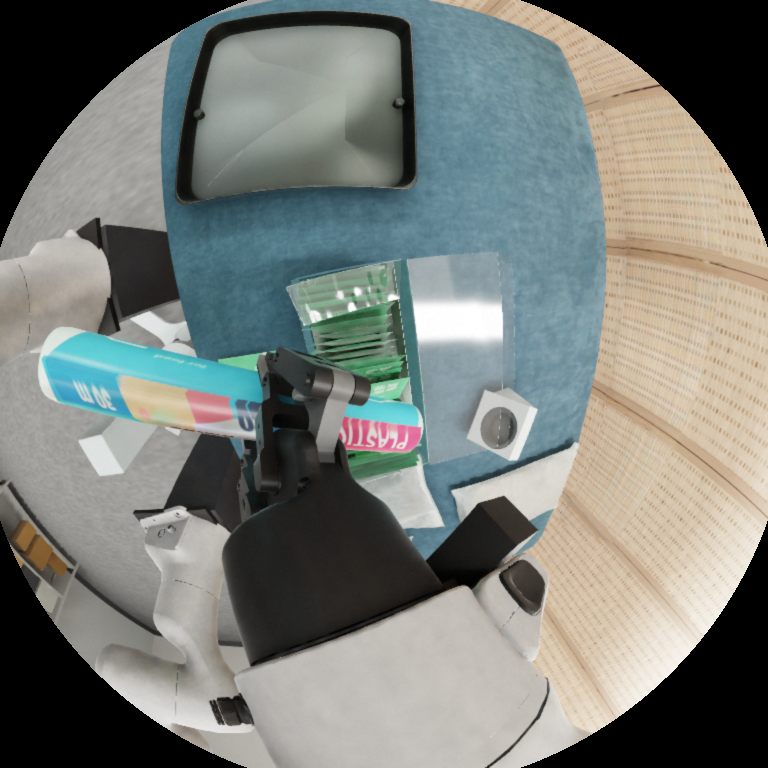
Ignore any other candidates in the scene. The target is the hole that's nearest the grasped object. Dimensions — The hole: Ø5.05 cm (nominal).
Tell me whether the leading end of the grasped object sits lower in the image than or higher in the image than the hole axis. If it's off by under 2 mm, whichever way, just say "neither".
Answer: Lower
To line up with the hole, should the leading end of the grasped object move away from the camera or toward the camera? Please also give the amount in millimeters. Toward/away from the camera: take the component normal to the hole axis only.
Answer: Away, 6.5 mm
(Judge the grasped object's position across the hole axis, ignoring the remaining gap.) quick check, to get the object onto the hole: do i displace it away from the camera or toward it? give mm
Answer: away from the camera, 6.5 mm
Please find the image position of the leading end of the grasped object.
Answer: [406, 428]
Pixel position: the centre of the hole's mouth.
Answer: [498, 427]
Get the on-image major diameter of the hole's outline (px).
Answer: 35 px
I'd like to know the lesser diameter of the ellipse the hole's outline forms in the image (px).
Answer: 30 px
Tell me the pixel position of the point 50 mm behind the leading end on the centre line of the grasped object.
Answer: [362, 422]
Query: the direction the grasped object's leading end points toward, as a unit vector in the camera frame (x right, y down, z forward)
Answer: [0.77, 0.19, 0.61]
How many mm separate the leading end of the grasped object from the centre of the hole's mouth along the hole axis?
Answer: Unclear from this far: about 173 to 216 mm. A closer look would settle it.
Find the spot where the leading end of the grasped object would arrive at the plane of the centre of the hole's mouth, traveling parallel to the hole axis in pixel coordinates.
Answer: [500, 439]
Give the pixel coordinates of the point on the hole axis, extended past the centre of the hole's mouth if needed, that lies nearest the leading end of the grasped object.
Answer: [404, 410]
